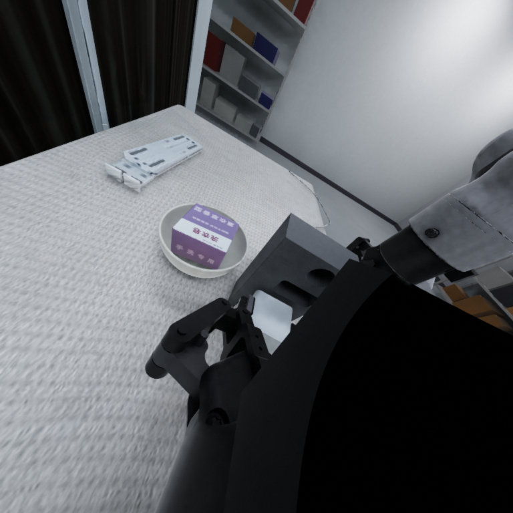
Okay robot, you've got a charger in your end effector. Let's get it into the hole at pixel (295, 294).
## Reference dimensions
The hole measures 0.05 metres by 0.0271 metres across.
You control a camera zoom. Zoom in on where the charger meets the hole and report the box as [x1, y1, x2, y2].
[210, 230, 370, 390]
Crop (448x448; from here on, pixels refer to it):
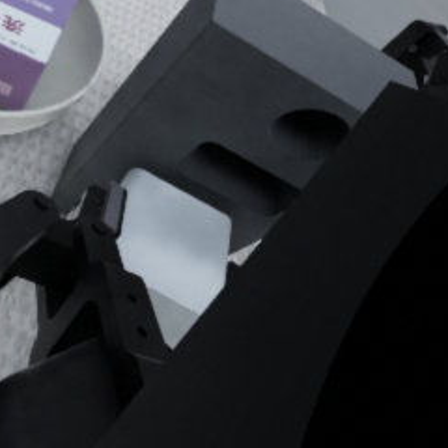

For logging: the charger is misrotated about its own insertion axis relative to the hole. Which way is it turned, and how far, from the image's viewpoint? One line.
counterclockwise 7 degrees

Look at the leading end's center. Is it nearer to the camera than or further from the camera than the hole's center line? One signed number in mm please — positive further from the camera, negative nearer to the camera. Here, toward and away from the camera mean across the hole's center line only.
17.1
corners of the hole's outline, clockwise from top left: (171, 167), (207, 137), (312, 196), (267, 219)
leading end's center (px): (171, 210)

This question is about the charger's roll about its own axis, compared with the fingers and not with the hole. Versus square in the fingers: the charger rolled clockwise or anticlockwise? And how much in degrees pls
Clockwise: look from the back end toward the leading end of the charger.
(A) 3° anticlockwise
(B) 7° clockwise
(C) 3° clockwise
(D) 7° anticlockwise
D

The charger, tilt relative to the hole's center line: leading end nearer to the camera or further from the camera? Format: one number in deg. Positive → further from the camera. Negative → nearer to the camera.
15

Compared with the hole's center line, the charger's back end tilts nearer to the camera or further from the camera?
nearer

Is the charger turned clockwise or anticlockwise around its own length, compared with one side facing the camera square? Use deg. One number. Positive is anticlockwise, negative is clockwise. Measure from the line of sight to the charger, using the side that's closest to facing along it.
-15
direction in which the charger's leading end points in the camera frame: [0.27, -0.46, 0.85]
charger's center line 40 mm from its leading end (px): (149, 288)
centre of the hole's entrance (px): (239, 181)
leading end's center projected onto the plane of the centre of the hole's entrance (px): (175, 191)
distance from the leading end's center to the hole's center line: 31.3 mm
